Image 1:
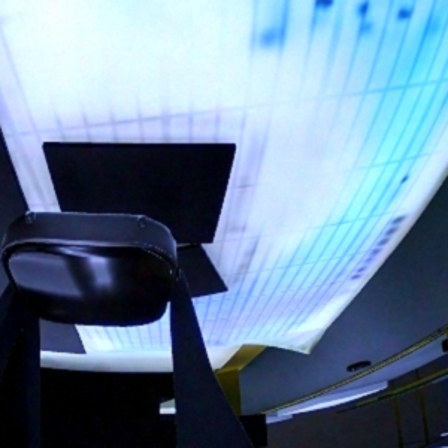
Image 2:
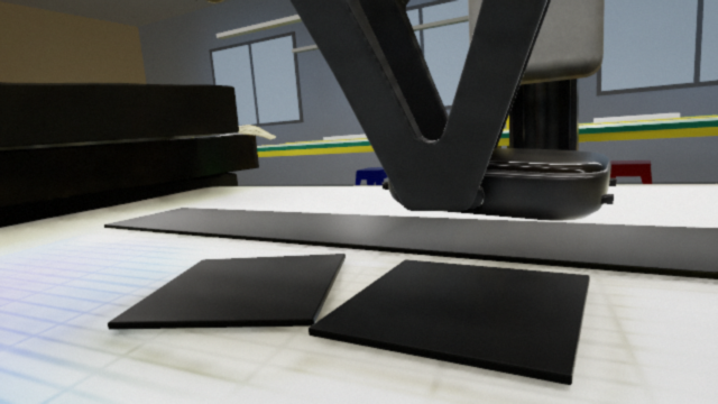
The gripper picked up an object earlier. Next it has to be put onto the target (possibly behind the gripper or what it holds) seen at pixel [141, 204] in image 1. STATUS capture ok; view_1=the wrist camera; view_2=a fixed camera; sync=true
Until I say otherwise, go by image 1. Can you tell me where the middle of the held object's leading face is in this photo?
(93,256)
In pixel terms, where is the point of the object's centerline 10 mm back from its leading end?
(90,289)
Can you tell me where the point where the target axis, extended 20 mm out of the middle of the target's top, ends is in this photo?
(140,262)
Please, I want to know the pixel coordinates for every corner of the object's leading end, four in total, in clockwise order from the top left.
(9,204), (169,209), (155,291), (39,286)
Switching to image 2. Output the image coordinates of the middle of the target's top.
(461,298)
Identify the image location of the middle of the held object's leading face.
(496,203)
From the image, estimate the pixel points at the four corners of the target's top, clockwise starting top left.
(306,327), (405,257), (590,274), (574,382)
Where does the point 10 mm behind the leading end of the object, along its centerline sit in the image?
(497,164)
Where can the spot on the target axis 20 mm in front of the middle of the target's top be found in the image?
(458,218)
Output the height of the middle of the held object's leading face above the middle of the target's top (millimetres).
21.1 mm
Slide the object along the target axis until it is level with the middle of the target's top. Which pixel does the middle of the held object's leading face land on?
(497,283)
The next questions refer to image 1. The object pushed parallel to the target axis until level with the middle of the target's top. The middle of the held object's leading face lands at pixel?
(98,193)
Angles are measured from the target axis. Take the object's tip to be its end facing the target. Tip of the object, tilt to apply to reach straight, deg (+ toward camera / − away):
3°
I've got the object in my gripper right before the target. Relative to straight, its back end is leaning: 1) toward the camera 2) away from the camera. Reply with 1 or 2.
1
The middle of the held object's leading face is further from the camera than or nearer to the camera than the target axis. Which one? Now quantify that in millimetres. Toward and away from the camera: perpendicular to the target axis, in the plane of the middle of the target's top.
Nearer, 5.2 mm
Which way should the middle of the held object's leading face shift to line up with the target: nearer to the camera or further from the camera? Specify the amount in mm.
Further, 5.2 mm
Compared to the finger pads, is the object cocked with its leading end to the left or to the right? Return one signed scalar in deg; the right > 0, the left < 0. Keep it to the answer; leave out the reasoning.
+1
